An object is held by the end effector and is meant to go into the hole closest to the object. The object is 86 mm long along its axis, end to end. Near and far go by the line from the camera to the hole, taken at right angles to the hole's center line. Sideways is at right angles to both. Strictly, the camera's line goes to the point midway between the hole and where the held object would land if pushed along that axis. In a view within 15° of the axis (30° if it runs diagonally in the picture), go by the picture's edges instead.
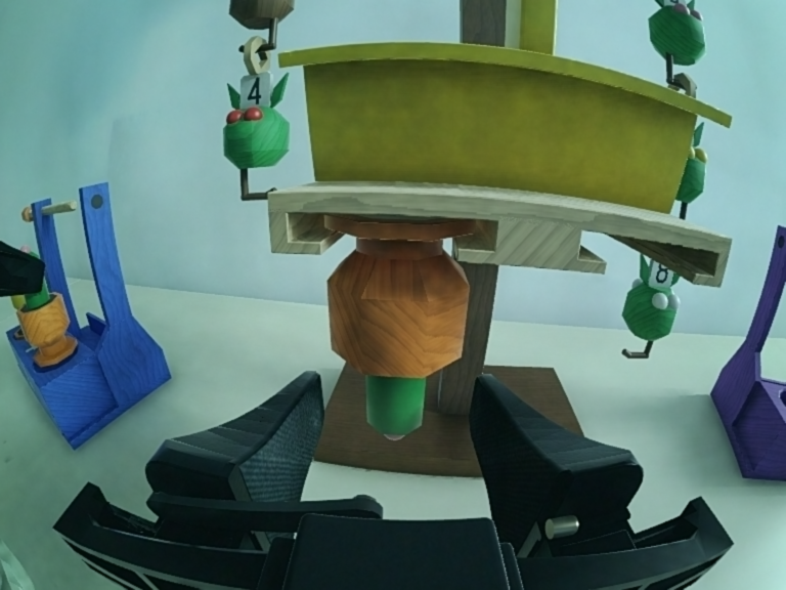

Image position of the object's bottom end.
(55, 352)
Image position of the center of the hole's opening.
(54, 356)
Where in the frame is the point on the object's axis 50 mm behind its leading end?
(35, 292)
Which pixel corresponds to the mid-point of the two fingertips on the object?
(35, 273)
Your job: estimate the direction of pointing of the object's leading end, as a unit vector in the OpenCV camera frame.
[-0.02, 0.92, 0.38]
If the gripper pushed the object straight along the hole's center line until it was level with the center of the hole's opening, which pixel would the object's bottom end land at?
(57, 356)
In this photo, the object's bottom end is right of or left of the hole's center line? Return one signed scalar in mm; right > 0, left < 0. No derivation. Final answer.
2.2
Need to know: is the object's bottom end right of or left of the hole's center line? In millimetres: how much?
right, 2.2 mm
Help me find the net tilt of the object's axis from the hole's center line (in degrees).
0°
